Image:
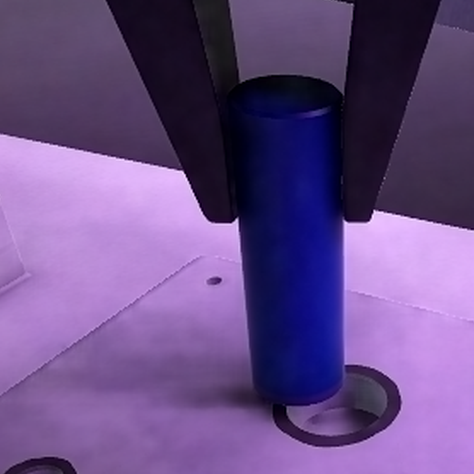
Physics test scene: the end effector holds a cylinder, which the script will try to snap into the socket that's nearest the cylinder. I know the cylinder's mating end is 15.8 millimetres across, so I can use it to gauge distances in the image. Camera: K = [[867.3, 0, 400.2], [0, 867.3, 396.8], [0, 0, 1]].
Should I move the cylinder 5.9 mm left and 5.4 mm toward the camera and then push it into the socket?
Not yet. That move goes the wrong way. Swing the cylinder's top 5 deg left, pivoting on its lower end. Shift the cylinder 5.9 mm right and 5.4 mm toward the camera. Then push it straight in.
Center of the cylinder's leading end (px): (298, 379)
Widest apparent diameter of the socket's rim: 101 px
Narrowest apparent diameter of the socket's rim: 62 px
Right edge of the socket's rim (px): (387, 395)
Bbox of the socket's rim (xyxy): [286, 372, 387, 435]
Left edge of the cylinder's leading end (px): (252, 382)
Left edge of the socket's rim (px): (285, 409)
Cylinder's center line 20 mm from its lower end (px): (294, 279)
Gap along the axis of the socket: 1.9 mm
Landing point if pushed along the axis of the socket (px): (299, 388)
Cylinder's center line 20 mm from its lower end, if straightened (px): (283, 278)
